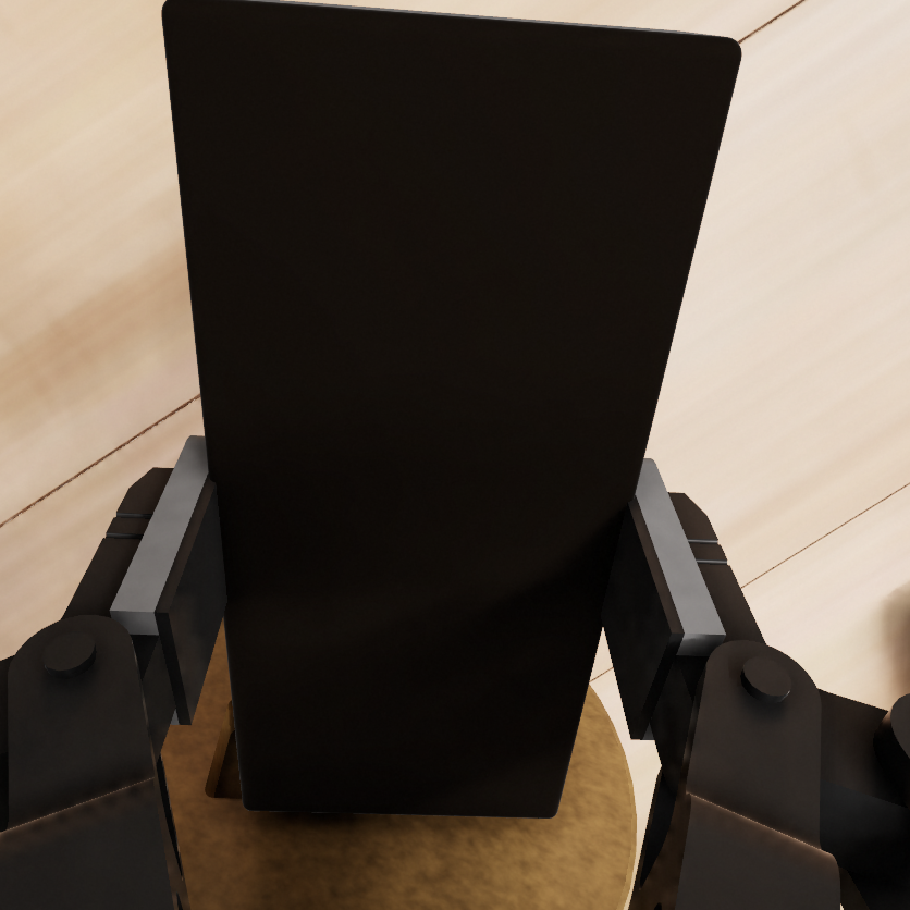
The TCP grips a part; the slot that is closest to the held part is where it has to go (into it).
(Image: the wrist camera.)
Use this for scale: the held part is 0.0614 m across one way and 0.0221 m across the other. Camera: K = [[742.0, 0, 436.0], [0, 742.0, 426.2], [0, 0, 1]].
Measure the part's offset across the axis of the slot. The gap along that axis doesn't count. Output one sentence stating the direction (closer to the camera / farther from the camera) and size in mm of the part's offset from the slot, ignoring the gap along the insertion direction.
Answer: The part is 6.4 mm closer to the camera.

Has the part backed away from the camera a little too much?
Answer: No

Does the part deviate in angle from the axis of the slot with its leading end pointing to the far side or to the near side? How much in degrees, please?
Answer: near side, 1°

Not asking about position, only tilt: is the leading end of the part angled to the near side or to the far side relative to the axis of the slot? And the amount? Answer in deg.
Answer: near side, 1°

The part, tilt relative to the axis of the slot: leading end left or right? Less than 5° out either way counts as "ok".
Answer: ok

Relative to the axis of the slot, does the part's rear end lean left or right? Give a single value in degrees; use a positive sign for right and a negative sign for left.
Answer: -2

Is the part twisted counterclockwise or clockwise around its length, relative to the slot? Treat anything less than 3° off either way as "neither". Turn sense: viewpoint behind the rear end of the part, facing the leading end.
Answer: neither

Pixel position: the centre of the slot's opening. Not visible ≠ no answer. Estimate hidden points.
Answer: [365, 751]

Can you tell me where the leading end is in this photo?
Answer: [402, 768]

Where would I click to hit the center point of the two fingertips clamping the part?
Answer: [421, 499]

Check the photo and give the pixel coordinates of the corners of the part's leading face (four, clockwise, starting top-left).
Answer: [262, 718], [542, 727], [557, 823], [241, 814]

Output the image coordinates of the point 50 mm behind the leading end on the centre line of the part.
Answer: [415, 583]

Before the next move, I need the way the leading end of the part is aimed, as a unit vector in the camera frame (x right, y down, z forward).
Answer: [-0.07, 0.86, 0.50]

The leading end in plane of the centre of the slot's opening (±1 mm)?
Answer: no

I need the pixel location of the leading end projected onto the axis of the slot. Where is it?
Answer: [366, 737]

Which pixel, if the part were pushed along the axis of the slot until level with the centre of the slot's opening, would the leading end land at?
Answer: [400, 782]

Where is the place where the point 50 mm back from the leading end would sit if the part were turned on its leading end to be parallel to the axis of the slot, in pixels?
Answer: [424, 587]
